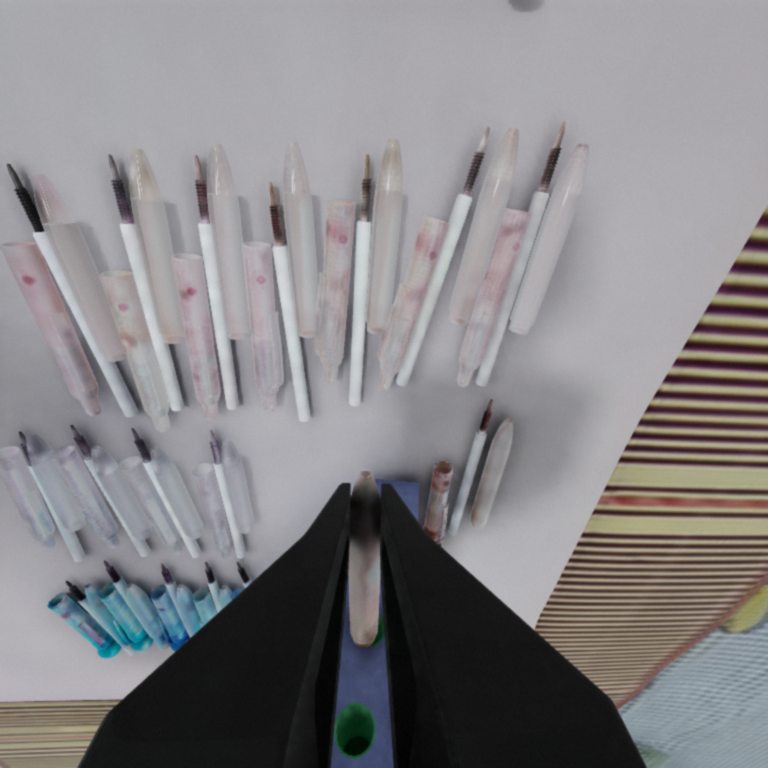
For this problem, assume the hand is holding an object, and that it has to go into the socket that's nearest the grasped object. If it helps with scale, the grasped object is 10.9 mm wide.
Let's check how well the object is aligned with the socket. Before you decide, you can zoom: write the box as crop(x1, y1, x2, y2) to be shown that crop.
crop(310, 560, 440, 690)
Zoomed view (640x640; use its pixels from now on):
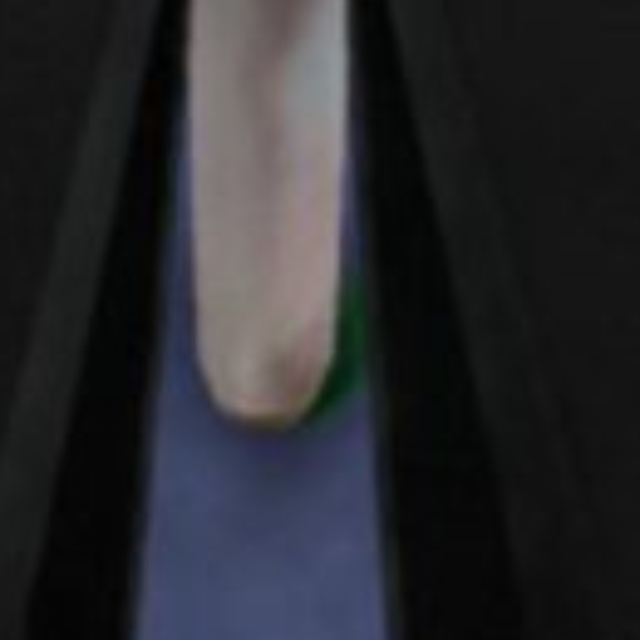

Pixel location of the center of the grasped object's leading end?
(265, 368)

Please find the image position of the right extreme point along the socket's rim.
(365, 329)

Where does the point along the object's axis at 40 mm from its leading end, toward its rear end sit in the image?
(268, 66)

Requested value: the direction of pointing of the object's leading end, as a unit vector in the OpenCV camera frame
[-0.03, 0.87, 0.49]

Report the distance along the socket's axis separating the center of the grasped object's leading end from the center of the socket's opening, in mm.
1.8 mm

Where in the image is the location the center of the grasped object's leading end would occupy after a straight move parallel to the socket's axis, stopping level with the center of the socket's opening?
(266, 378)

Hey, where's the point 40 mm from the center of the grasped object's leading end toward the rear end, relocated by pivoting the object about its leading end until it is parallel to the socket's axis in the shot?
(253, 85)

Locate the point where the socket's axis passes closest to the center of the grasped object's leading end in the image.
(289, 324)

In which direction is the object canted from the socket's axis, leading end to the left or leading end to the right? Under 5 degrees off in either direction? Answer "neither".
neither

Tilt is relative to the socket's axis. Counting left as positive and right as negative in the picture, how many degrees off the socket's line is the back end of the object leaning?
-2°

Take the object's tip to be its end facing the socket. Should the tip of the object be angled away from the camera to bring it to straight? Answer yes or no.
yes

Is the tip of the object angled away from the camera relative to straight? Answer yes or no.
no

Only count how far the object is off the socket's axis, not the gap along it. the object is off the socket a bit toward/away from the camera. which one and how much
toward, 3.0 mm

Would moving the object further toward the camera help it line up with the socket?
No
